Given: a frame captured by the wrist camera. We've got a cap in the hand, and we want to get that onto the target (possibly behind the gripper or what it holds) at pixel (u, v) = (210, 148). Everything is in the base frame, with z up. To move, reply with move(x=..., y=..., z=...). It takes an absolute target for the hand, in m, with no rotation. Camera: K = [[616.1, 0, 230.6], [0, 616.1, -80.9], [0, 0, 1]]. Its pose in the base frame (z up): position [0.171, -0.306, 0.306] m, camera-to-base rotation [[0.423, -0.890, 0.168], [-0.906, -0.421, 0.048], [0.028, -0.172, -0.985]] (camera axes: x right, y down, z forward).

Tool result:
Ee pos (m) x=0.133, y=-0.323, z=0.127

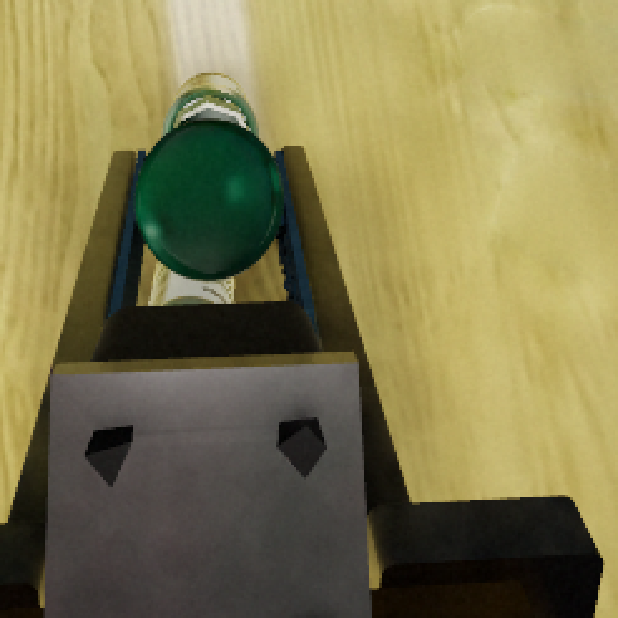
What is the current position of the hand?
x=0.133, y=-0.323, z=0.127
